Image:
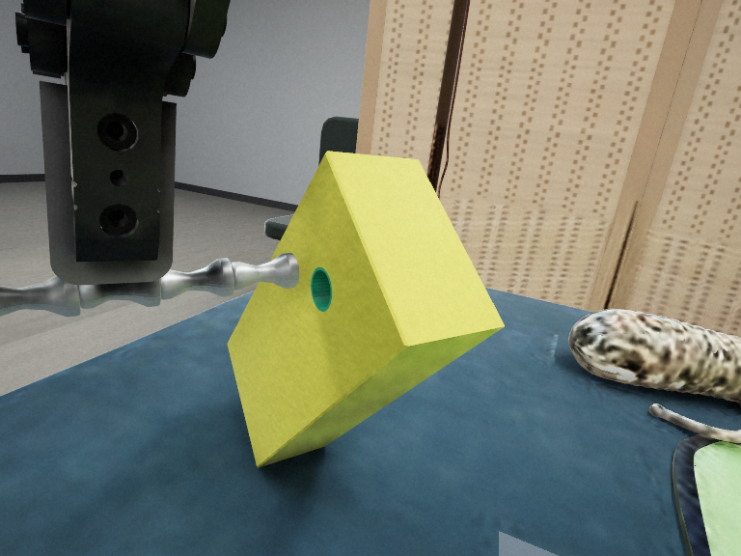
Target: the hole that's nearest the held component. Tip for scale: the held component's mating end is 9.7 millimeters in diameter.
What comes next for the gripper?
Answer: Shift the held component 5.9 mm toward the bottom of the picture and 2.7 mm to the near side. Then push it straight in.
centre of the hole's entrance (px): [320, 289]
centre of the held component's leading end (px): [292, 270]
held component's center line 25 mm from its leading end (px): [198, 279]
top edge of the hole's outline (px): [319, 269]
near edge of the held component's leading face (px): [300, 269]
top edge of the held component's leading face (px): [291, 252]
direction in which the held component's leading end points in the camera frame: [0.83, -0.10, 0.55]
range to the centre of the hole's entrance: 12.6 cm
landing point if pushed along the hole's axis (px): [314, 268]
